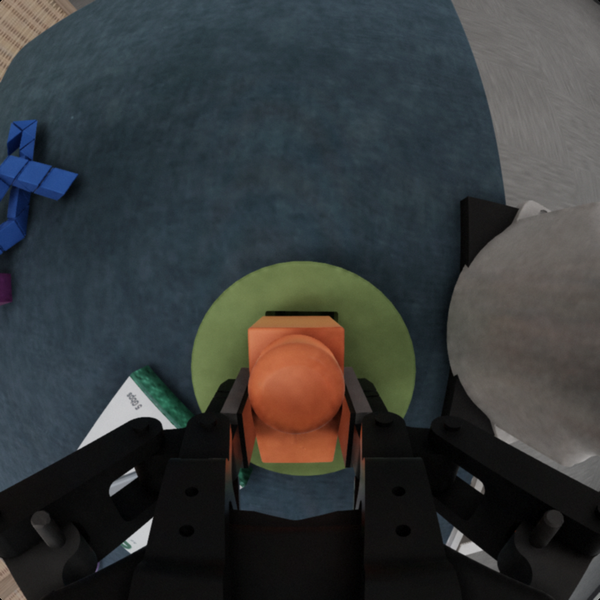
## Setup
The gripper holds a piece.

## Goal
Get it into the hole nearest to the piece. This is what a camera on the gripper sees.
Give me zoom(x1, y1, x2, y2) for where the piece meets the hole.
zoom(170, 290, 430, 550)
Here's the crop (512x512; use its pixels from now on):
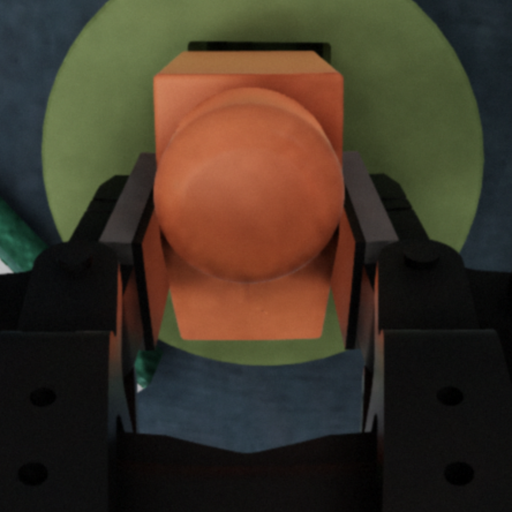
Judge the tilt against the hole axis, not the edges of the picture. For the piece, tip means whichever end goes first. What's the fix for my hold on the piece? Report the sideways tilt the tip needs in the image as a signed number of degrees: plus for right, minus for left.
3°
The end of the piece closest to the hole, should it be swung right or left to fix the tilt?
It should be swung right.
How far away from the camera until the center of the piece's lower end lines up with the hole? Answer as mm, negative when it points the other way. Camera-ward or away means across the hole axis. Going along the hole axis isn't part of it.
-1
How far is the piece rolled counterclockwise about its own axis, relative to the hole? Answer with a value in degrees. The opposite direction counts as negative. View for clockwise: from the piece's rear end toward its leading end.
+1
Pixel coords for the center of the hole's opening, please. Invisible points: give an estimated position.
[258, 178]
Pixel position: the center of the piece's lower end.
[250, 185]
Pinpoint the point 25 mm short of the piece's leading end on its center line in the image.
[248, 227]
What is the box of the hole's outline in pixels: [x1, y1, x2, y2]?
[187, 41, 331, 297]
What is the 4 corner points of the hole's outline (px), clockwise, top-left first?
[187, 41], [331, 42], [323, 297], [192, 293]
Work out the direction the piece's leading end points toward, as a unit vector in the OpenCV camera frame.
[0.00, -0.05, 1.00]
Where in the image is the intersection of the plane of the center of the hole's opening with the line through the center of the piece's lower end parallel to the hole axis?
[251, 180]
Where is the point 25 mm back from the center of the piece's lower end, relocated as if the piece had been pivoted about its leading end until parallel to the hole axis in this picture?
[241, 224]
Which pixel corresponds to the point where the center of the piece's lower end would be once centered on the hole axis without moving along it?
[257, 183]
